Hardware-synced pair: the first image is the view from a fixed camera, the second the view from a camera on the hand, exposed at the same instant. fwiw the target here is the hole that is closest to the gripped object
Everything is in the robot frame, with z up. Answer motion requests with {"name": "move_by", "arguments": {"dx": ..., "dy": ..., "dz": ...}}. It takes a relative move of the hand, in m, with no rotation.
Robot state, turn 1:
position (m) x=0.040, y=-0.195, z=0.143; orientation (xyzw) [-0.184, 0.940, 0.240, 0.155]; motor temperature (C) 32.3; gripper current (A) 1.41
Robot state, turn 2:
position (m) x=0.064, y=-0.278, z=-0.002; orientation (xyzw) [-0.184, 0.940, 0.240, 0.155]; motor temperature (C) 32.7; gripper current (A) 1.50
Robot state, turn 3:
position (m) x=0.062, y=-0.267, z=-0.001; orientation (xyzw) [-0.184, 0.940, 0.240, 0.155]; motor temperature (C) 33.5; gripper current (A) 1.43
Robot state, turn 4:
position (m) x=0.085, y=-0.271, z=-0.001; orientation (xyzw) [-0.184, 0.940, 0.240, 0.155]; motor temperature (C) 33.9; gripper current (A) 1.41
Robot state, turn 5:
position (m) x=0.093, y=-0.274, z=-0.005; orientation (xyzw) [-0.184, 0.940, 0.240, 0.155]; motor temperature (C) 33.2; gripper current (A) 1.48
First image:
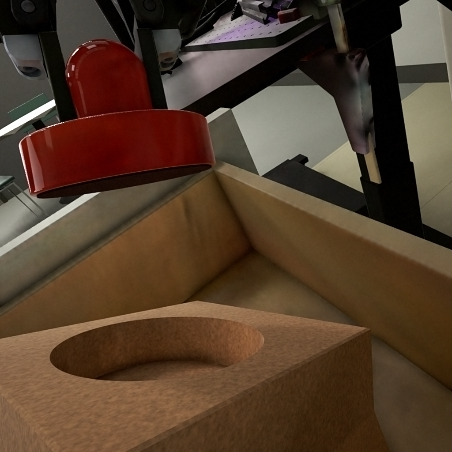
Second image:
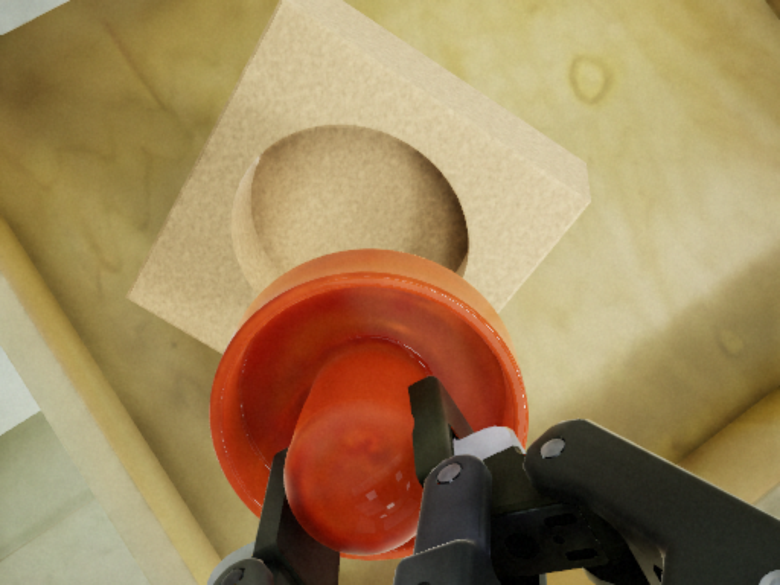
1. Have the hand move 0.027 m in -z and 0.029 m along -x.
{"name": "move_by", "arguments": {"dx": -0.029, "dy": 0.000, "dz": -0.027}}
